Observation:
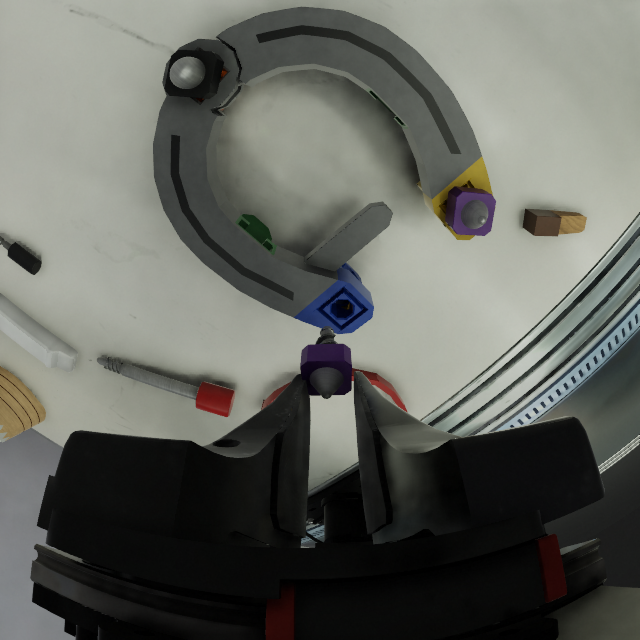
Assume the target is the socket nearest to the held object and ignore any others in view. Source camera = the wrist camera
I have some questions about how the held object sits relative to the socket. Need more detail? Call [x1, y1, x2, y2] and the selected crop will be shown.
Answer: [280, 290, 380, 390]
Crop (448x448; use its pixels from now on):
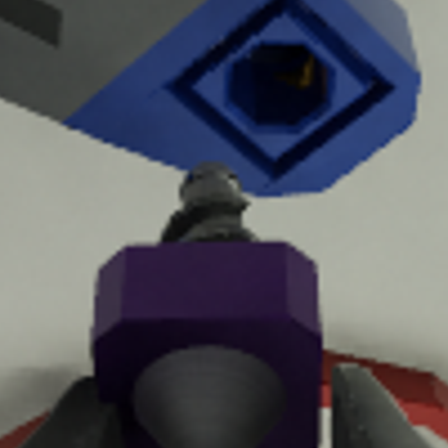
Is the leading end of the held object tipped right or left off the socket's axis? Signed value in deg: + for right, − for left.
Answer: 1.0
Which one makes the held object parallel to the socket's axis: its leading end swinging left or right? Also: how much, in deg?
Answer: 1.0° left
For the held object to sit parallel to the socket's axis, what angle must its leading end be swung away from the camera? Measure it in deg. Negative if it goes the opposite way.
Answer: 0.8
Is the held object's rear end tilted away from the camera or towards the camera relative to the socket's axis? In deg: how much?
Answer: 0.8° away
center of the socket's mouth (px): (279, 88)
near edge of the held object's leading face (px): (209, 155)
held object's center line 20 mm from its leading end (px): (210, 299)
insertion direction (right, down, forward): [0.01, -0.57, 0.82]
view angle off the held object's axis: 37.6°
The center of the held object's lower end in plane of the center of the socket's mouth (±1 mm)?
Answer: no
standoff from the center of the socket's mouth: 18.2 mm
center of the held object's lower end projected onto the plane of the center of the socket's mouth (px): (209, 88)
